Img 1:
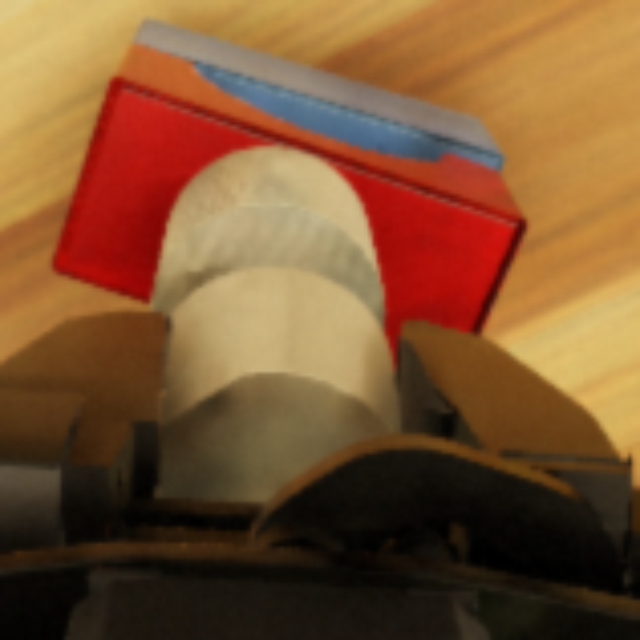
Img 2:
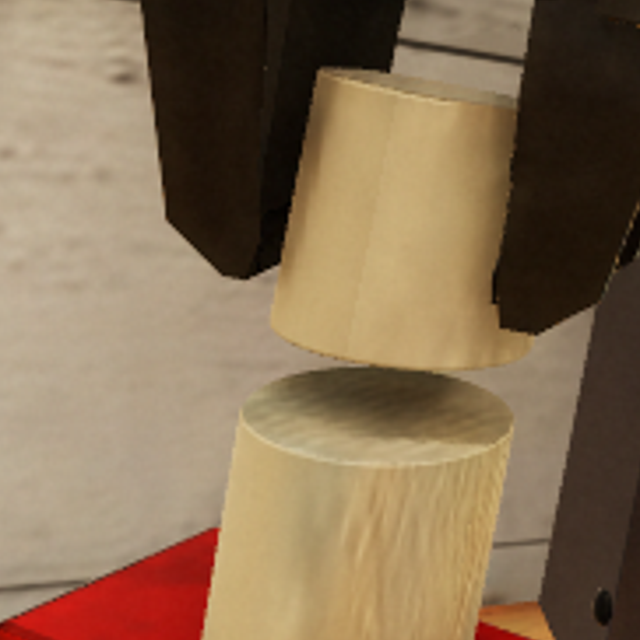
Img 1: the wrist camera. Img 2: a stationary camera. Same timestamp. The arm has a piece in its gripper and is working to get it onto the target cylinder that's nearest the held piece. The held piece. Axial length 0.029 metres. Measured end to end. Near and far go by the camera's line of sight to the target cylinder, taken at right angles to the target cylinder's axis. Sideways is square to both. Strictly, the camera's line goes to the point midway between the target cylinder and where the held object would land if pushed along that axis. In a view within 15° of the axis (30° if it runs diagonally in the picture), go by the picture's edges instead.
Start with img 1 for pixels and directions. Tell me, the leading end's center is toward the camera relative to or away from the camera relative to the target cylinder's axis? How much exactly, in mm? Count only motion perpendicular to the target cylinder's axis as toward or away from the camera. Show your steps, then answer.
Img 1: leading end at [272, 378], target cylinder at [267, 317]
Img 2: leading end at [407, 334], target cylinder at [385, 408]
Let g be the gap along the axis, d the offset away from img 1's camera, and s the offset to the right in img 1
s ≈ 0.5 mm
In img 1 it looks 7.1 mm out along the axis: 0.33 g + 0.94 d = 7.1
In img 2 it looks 8.6 mm out along the axis: 0.93 g + 0.37 d + 0.1 s = 8.6
Solving: g = 7.2 mm, d = 5.0 mm
So: 5.0 mm away

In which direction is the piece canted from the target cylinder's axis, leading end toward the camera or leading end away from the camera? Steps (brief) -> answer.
If it were straight, the piece would be seen about 21° from end-on
It's seen about 24° from end-on
Its tail end leans 24 - 21 = 3° away from the camera, so its leading end points toward the camera
So: Toward
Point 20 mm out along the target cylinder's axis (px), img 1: [267, 378]
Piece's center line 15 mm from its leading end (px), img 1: [271, 436]
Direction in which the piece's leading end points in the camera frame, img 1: [0.03, -0.41, 0.91]
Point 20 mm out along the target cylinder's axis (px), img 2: [415, 240]
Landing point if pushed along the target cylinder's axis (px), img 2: [396, 392]
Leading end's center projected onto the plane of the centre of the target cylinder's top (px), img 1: [271, 356]

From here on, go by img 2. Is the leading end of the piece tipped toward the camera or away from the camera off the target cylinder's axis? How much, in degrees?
3° toward

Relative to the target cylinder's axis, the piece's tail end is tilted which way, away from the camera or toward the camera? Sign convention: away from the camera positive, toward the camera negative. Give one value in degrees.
+3

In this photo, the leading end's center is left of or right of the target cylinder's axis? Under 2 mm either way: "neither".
neither

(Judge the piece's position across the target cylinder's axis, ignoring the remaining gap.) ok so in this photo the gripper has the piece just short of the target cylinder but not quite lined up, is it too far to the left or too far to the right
too far to the right
